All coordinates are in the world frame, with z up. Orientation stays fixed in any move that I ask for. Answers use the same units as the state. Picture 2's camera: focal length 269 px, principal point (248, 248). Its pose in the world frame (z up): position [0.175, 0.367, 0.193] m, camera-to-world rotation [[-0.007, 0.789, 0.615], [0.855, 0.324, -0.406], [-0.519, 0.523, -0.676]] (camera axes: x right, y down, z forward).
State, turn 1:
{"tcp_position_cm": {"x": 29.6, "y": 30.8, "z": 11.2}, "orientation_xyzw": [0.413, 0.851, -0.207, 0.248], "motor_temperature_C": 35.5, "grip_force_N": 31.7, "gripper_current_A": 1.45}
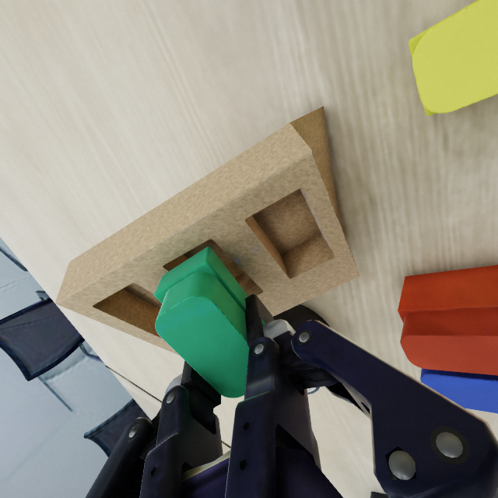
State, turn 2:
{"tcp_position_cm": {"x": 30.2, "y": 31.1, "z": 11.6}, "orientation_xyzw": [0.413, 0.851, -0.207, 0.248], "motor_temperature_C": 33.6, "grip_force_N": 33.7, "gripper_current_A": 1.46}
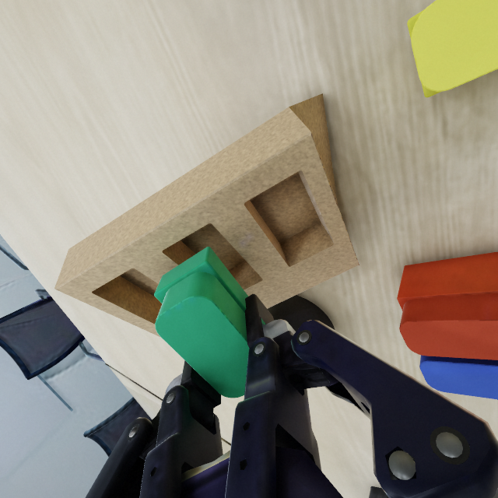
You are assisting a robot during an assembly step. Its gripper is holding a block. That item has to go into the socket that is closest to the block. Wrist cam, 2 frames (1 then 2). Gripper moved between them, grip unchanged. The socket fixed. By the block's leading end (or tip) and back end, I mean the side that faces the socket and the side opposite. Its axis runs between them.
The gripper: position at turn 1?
{"x": 29.6, "y": 30.8, "z": 11.2}

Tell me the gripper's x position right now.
30.2

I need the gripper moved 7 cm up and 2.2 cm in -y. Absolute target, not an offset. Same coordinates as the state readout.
{"x": 30.2, "y": 28.9, "z": 18.6}
